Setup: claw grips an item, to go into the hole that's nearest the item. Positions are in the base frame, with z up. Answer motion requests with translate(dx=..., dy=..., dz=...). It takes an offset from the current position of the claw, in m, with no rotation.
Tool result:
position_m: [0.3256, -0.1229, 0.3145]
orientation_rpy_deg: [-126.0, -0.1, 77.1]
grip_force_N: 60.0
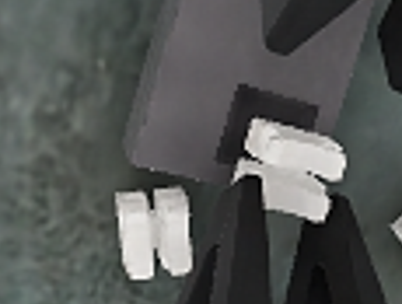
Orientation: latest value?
[-126.0, -0.1, 77.1]
